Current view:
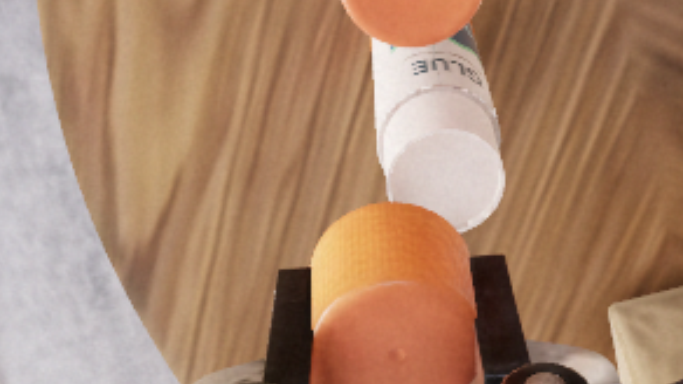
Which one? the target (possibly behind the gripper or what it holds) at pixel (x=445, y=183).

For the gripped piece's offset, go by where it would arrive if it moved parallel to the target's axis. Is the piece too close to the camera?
Yes.
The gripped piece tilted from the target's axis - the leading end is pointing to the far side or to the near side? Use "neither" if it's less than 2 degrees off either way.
neither
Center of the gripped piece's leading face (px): [390, 272]
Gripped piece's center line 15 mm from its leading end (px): [394, 321]
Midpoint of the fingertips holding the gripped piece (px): [395, 311]
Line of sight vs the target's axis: 27 degrees
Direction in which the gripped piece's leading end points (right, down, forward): [-0.01, -0.52, 0.85]
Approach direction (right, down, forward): [0.00, -0.52, 0.86]
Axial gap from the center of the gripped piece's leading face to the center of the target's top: 38.0 mm
